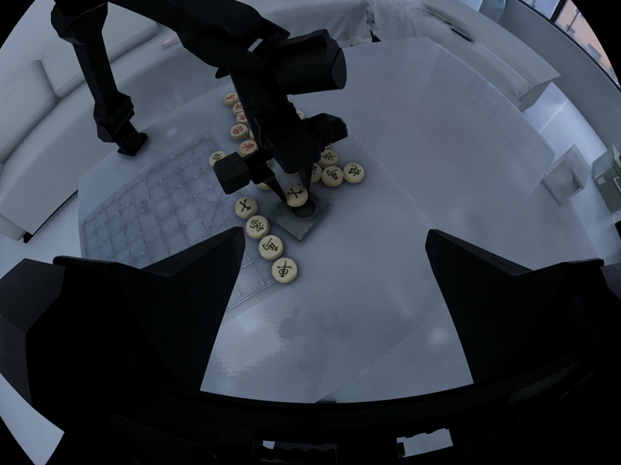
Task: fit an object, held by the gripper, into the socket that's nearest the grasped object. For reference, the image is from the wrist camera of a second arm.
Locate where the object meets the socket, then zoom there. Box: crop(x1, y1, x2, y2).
crop(250, 160, 350, 260)
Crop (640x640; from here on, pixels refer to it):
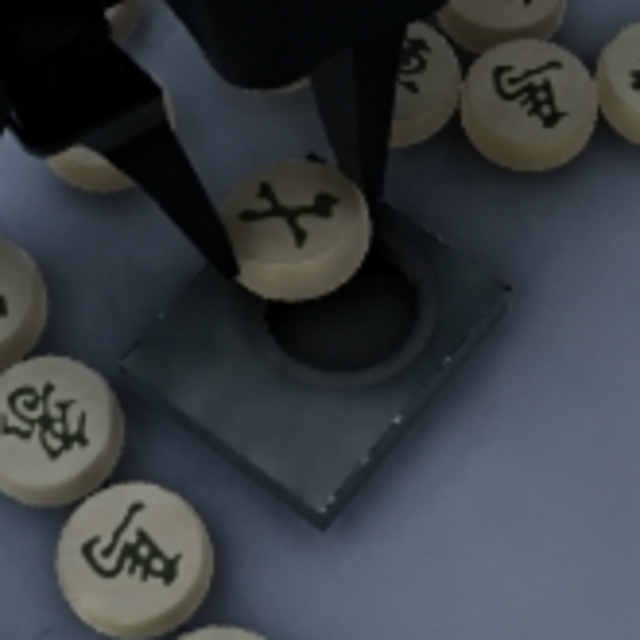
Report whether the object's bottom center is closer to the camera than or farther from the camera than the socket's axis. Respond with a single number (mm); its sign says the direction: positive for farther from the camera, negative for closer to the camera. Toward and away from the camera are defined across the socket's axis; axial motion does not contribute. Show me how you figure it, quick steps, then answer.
Bottom at [298, 246], socket at [341, 300]
Gap along the axis ≈ 4.5 mm
Pushed straight in, it lands at [299, 255]
Its miss has a component of 48.7 px farther from the camera
Scale that way ≈ 3.61 px/mm
Offset = 48.7 / 3.61 = 13.5 mm
So: 13.5
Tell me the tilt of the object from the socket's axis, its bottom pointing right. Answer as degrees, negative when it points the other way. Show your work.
Bottom at [298, 246]
10 mm back along its center line: [292, 220]
If it were straight, that would be at [296, 226]
The difference has a component of 3.6 px left
At about 4.18 px/mm, that's 3.6 / 4.18 = 0.9 mm
Its upper end leans asin(0.9 / 10) = 5° that way, so its bottom points right
So: 5
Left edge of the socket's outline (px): [262, 307]
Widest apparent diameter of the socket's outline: 158 px
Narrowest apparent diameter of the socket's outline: 141 px
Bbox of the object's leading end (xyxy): [228, 193, 369, 303]
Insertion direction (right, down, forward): [0.00, 0.35, 0.94]
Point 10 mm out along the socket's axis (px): [340, 281]
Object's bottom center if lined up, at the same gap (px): [341, 292]
